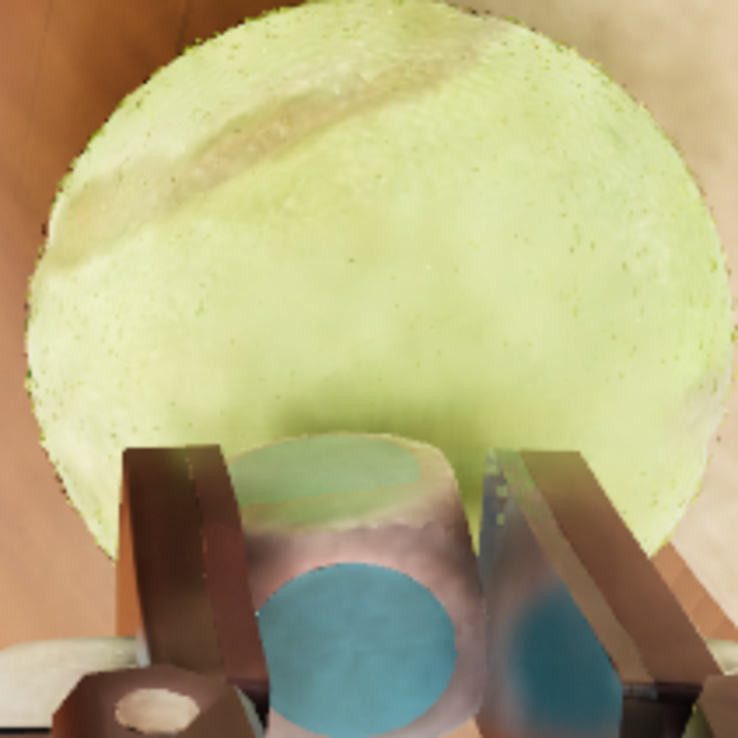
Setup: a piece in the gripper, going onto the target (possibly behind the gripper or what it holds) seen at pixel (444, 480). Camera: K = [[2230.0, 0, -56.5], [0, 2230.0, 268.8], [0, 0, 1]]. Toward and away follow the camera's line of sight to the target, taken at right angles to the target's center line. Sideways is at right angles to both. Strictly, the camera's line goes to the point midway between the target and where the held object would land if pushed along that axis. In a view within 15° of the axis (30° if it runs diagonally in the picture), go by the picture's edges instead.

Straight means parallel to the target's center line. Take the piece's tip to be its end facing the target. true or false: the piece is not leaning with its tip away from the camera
false
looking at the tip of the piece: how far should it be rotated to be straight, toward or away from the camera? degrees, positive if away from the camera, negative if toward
-6°
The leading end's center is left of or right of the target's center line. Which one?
left
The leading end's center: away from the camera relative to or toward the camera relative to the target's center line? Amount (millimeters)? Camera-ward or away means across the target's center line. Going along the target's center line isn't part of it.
0 mm
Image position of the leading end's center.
[321, 536]
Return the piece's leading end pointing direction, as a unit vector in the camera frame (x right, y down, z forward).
[0.02, -0.25, 0.97]
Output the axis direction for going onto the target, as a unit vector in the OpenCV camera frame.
[-0.01, -0.36, 0.93]
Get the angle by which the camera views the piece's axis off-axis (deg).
23 degrees
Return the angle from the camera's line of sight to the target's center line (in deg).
29 degrees
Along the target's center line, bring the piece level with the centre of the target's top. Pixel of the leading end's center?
[318, 529]
